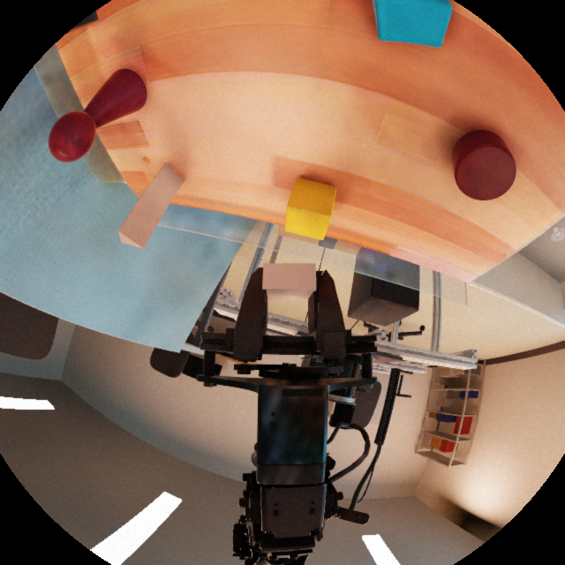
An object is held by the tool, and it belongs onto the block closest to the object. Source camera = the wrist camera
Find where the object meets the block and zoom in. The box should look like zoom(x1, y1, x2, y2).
zoom(220, 170, 380, 330)
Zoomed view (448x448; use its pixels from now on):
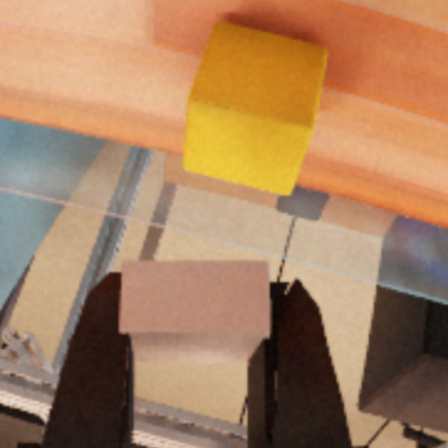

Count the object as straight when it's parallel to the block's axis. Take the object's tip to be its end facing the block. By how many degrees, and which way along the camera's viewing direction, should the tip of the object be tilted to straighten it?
5.7° away from the camera

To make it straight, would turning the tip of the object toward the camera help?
No

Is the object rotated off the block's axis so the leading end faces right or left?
left

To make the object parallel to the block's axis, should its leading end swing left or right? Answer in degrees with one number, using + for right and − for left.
14.2

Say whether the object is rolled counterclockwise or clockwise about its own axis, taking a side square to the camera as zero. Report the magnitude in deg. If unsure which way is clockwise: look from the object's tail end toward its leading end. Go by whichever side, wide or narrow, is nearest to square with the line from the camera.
2.3 degrees counterclockwise

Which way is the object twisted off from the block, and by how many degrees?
Counterclockwise, 5.0°

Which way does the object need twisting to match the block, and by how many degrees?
Clockwise, 5.0°

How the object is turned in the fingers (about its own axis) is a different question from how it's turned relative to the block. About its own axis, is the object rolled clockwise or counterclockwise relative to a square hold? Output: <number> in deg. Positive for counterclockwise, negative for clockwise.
5.7

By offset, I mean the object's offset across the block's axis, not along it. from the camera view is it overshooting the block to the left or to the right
to the left

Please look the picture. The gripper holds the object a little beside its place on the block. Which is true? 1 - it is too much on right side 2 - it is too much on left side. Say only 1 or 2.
2

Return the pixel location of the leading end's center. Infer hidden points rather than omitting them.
(198, 283)

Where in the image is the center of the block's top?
(242, 151)

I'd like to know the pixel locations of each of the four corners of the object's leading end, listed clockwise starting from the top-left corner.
(122, 260), (269, 260), (260, 303), (140, 302)

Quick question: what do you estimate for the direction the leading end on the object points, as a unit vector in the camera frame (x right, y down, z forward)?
[0.02, -0.96, 0.27]

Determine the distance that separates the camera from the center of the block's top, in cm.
15.7 cm

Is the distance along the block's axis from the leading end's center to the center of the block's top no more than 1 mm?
no

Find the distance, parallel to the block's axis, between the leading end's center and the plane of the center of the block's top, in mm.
37.3 mm

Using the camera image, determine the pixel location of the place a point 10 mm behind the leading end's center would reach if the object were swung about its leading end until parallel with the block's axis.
(186, 325)

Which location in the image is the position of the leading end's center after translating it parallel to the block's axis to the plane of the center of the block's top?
(235, 149)

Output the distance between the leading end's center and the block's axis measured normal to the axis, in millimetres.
1.7
